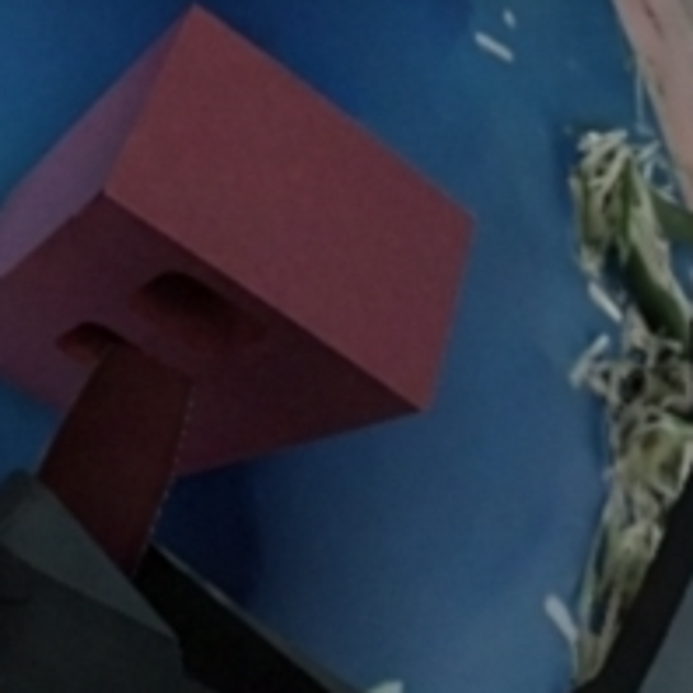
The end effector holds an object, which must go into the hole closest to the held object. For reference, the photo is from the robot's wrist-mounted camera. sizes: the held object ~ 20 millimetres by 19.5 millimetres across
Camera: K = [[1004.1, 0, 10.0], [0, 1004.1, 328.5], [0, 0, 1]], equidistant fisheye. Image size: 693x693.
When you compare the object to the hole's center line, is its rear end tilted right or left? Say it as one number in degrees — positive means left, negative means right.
-1

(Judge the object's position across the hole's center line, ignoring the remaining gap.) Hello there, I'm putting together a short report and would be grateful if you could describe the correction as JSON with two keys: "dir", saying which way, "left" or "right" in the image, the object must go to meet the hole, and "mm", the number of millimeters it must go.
{"dir": "right", "mm": 4}

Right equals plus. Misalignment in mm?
-4 mm

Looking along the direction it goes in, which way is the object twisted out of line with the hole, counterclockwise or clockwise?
It's twisted 14° counterclockwise out of line.

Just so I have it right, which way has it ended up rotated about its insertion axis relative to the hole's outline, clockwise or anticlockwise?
Anticlockwise
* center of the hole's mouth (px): (195, 316)
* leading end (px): (143, 375)
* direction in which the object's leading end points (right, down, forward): [0.40, -0.83, 0.38]
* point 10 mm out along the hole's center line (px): (175, 364)
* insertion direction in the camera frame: [0.41, -0.82, 0.39]
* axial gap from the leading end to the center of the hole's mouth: 15 mm
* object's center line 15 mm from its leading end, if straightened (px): (110, 453)
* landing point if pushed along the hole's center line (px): (174, 302)
